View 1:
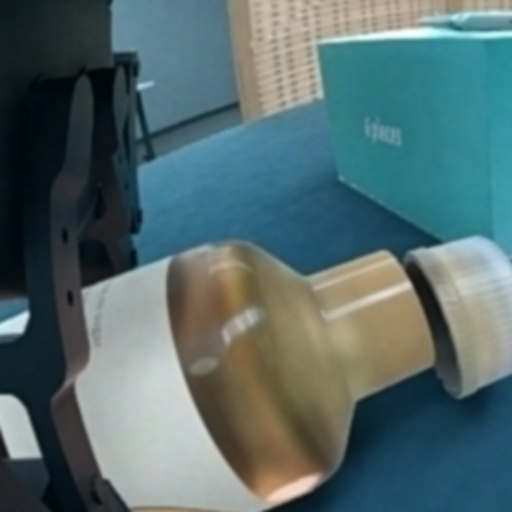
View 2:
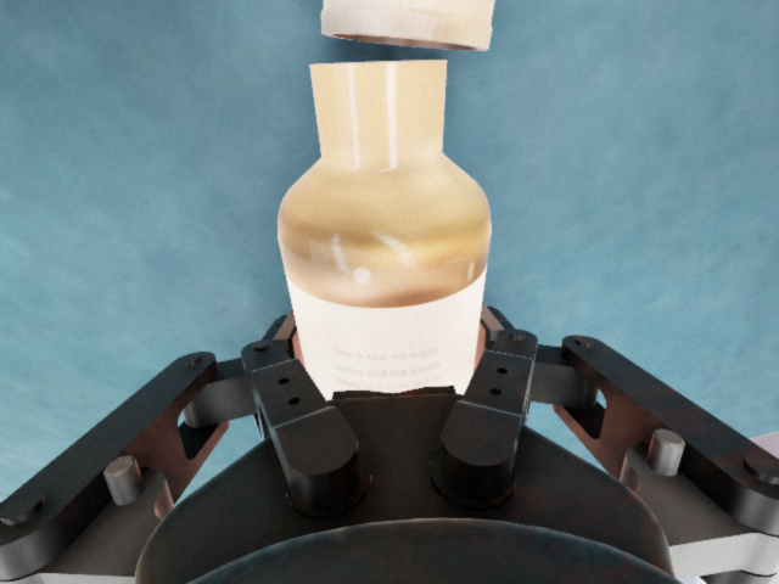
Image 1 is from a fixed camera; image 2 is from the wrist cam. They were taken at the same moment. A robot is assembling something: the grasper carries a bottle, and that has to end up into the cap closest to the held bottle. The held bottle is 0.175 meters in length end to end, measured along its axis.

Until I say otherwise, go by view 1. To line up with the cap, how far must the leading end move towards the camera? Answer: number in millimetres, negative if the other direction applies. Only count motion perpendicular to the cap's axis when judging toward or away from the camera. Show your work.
View 1: leading end at (403, 309), cap at (429, 326)
View 2: leading end at (378, 62), cap at (405, 42)
Let g be the gap along the axis, d the offset away from view 1's camera, and s the offset downward in view 1
s ≈ -6.5 mm
In view 1 it looks 5.1 mm out along the axis: 0.98 g + 0.21 d + 0.01 s = 5.1
In view 2 it looks -6.3 mm across the axis (right is positive): -0.79 d + 0.61 s = -6.3
Solving: g = 4.6 mm, d = 3.0 mm
Final answer: 3.0

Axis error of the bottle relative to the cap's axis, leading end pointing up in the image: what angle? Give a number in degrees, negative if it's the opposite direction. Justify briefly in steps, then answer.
Leading end at (403, 309)
50 mm back along its center line: (232, 377)
If it were straight, that would be at (230, 362)
The difference has a component of 15.2 px down in the image
At about 3.93 px/mm, that's 15.2 / 3.93 = 3.9 mm
Its back end leans asin(3.9 / 50) = 4° that way, so its leading end points up in the image
Final answer: 4

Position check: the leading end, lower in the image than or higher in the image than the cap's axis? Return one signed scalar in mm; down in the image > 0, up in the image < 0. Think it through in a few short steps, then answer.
Leading end at (403, 309), cap at (429, 326)
Gap along the axis ≈ 4.6 mm
Pushed straight in, it lands at (419, 304)
Its miss has a component of 24.1 px up in the image
Scale that way ≈ 3.7 px/mm
Offset = 24.1 / 3.7 = 6.5 mm
Final answer: -6.5

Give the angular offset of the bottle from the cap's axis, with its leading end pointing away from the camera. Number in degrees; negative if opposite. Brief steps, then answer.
If it were straight, the bottle would be seen about 80° from end-on
It's seen about 76° from end-on
Its back end leans 80 - 76 = 4° closer to the camera, so its leading end points farther from the camera
Final answer: 4
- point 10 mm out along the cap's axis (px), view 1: (394, 338)
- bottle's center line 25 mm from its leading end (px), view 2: (382, 165)
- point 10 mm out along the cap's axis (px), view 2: (401, 88)
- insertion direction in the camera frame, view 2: [0.08, -0.83, -0.55]
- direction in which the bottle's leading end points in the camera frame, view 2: [-0.03, -0.83, -0.56]
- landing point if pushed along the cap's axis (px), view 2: (379, 39)
